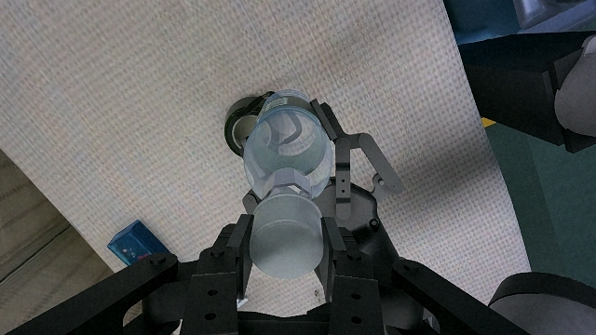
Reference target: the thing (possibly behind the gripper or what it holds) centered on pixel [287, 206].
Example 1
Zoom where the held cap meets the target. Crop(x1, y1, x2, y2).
crop(230, 160, 350, 280)
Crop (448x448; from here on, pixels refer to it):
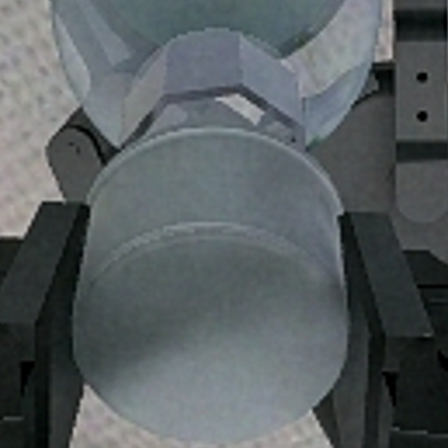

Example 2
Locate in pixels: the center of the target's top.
x=216, y=174

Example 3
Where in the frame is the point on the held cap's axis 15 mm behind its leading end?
x=211, y=306

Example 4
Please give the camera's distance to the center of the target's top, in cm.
16.0 cm

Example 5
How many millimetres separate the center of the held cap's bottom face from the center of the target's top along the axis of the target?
7 mm

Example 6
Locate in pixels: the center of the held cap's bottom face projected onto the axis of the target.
x=215, y=201

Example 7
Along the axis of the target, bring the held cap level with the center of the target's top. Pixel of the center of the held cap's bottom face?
x=214, y=203

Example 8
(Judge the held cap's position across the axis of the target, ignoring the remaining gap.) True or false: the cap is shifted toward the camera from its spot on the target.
False

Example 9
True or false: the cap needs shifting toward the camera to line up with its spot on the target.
True

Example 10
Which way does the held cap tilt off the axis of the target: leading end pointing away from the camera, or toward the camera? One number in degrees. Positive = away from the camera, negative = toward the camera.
-5

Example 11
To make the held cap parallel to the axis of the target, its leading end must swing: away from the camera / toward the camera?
Away

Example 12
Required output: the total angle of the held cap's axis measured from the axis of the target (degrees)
5°
